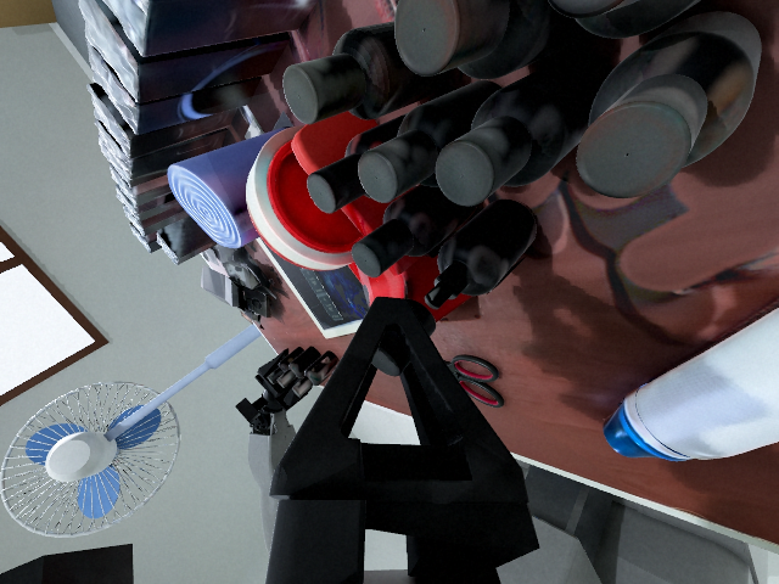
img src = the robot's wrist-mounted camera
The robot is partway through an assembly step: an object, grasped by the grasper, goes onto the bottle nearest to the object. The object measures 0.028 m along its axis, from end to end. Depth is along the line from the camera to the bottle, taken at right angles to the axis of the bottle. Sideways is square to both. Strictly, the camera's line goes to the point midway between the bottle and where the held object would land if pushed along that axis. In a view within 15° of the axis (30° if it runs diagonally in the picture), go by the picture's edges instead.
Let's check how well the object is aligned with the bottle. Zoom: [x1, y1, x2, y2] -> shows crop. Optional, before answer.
[340, 230, 470, 360]
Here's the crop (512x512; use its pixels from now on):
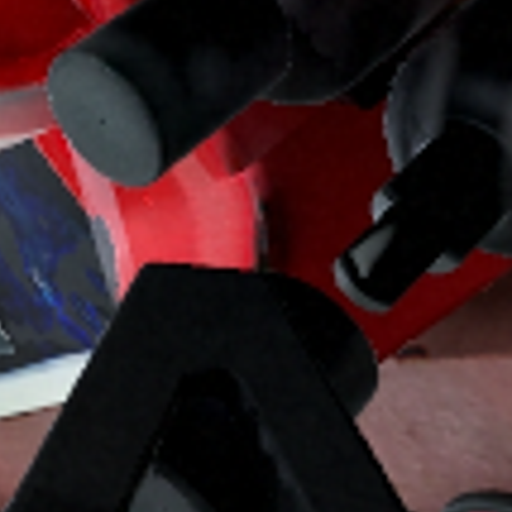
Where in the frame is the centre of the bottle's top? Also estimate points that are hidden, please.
(363, 283)
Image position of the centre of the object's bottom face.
(304, 339)
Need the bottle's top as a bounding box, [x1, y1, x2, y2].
[333, 252, 394, 313]
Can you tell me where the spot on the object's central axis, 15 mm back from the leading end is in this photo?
(231, 424)
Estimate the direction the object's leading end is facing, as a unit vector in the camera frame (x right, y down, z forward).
[0.59, -0.59, 0.55]
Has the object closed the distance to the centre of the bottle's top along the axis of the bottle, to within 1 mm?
No
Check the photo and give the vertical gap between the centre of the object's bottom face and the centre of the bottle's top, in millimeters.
12 mm
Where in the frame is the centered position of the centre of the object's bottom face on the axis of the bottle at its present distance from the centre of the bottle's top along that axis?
(307, 339)
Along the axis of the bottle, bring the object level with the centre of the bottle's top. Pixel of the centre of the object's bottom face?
(361, 283)
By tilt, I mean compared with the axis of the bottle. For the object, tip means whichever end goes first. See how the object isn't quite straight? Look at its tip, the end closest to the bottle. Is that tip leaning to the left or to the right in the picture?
Left
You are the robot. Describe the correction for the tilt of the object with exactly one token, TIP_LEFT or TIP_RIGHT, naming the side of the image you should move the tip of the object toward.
TIP_RIGHT
